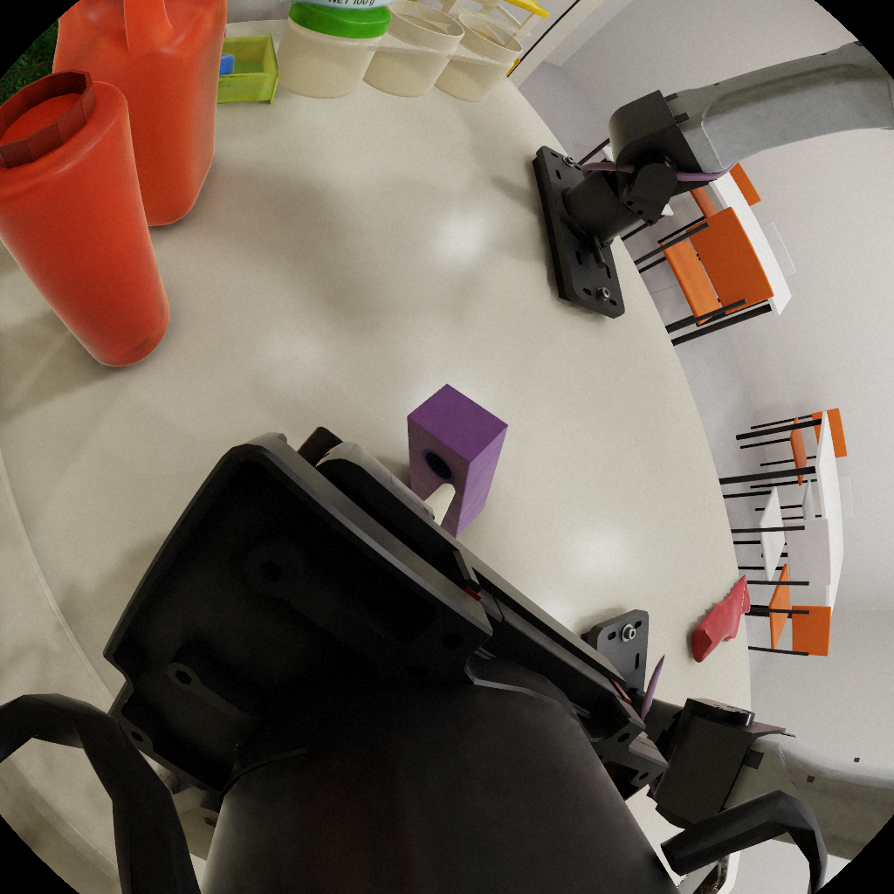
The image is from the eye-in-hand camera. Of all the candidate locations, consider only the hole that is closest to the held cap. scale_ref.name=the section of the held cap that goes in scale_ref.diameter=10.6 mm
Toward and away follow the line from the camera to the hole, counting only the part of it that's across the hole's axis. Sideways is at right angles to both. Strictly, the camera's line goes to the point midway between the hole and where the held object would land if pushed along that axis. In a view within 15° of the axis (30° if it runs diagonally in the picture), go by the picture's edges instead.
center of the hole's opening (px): (438, 466)
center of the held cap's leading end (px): (450, 486)
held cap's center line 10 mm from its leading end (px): (439, 501)
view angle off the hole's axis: 66 degrees
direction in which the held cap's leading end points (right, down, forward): [0.45, -0.56, 0.69]
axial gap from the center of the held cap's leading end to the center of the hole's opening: 4 mm
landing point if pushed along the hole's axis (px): (457, 479)
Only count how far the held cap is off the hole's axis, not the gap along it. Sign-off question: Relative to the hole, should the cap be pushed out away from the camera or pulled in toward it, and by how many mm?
Out away from the camera, 4 mm
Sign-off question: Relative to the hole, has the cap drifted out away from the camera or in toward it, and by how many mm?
In toward the camera, 4 mm
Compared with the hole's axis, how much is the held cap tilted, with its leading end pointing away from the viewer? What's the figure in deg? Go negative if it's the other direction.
17
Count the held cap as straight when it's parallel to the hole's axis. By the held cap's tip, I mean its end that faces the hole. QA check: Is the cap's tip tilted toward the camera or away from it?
The tip is tilted 17° away from the camera.
